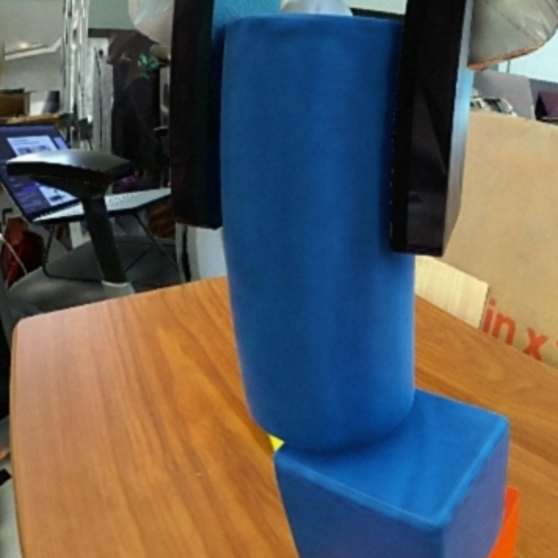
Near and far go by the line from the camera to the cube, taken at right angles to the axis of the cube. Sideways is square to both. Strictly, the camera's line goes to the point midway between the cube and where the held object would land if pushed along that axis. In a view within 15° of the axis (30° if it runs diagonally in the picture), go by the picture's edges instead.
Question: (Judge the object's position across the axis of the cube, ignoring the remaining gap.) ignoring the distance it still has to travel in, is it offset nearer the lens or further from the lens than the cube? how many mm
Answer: further from the lens, 11.1 mm
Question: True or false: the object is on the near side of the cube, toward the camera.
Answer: False
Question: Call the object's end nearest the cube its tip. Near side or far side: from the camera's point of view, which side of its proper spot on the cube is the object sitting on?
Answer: Far side
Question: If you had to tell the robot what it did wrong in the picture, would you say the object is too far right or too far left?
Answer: I'd say it's too far left.
